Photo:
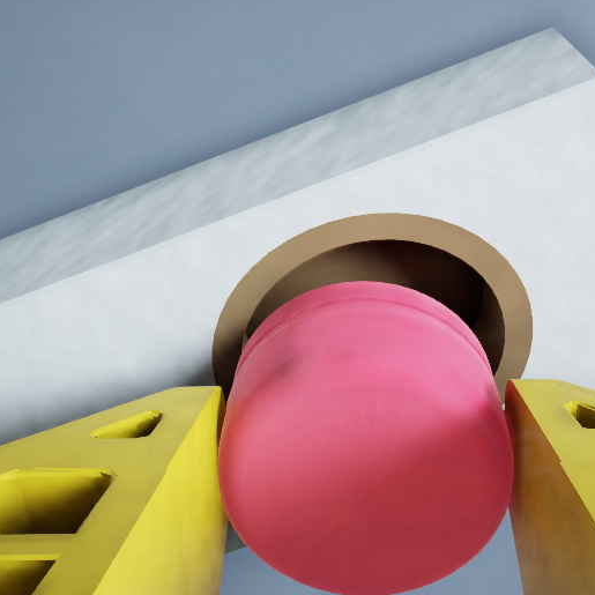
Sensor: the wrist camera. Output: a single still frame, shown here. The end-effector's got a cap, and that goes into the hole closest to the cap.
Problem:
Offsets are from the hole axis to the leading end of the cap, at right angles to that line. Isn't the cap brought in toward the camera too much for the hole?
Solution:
No
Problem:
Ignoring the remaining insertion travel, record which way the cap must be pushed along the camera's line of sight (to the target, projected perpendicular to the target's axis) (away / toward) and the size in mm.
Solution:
Toward, 3.6 mm
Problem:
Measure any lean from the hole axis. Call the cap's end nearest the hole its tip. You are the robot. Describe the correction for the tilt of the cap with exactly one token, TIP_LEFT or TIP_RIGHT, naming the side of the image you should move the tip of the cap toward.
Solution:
TIP_LEFT
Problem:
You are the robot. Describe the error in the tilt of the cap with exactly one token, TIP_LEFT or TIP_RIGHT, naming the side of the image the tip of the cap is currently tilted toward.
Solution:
TIP_RIGHT
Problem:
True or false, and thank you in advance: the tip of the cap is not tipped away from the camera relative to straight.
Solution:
False
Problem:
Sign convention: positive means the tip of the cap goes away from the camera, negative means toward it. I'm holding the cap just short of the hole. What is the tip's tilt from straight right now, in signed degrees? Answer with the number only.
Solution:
8.3
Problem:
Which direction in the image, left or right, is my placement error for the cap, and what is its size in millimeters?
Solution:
Left, 2.5 mm
